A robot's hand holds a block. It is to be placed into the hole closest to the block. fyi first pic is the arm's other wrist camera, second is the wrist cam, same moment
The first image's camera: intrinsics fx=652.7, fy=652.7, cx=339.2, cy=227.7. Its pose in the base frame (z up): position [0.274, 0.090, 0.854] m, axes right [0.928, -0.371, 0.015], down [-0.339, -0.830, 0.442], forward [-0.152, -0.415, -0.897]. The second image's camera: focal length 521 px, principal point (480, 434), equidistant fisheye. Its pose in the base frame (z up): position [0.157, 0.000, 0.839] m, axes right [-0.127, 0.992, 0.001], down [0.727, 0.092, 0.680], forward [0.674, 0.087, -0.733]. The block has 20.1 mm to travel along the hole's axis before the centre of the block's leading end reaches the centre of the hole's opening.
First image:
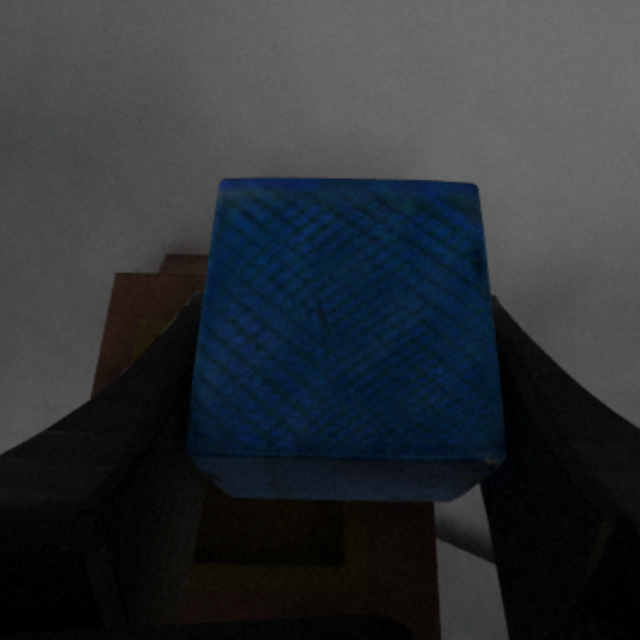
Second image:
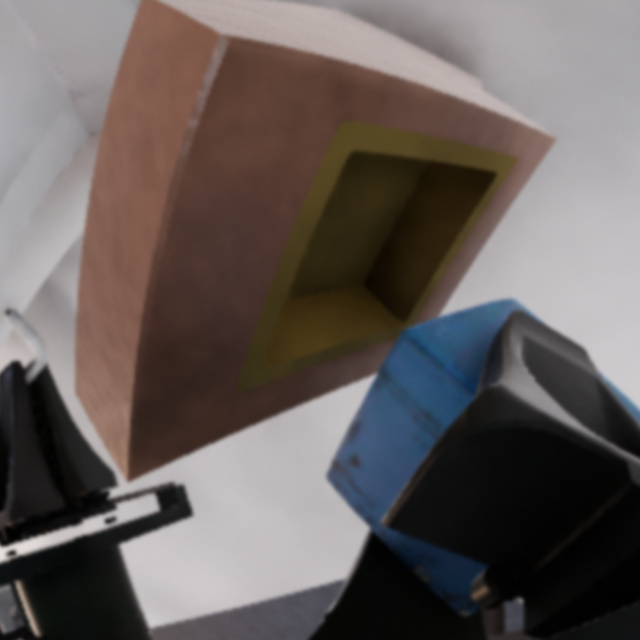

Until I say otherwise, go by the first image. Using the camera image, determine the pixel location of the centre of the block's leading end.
(343, 384)
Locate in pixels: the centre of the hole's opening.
(242, 443)
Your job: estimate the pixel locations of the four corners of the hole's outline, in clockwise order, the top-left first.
(154, 339), (347, 343), (345, 565), (119, 561)
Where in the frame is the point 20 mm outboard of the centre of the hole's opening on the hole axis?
(233, 426)
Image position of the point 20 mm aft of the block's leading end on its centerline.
(344, 357)
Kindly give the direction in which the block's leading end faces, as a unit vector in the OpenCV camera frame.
[-0.01, 0.49, 0.87]
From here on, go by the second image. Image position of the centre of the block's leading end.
(419, 381)
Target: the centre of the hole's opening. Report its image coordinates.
(384, 259)
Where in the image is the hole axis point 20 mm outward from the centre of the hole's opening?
(444, 313)
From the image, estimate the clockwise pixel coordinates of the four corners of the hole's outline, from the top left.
(351, 149), (499, 172), (404, 324), (258, 371)
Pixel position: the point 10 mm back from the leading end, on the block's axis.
(447, 407)
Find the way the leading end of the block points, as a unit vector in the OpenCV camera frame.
[-0.72, -0.68, 0.14]
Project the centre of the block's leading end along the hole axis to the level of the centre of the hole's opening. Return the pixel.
(369, 331)
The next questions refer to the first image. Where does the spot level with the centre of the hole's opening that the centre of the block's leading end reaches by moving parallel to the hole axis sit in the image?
(340, 406)
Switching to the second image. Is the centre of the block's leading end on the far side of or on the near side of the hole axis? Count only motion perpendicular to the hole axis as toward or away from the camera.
Far side
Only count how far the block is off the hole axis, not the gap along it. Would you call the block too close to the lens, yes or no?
No
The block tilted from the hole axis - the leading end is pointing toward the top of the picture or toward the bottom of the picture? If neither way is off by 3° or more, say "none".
none
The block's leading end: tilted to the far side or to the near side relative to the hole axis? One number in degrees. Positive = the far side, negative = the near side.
0
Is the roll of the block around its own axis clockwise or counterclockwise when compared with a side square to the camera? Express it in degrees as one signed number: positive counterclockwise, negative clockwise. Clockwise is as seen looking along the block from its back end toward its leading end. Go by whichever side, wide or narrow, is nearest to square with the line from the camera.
35
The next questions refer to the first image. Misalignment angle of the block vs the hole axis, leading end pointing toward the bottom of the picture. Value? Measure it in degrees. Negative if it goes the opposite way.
0
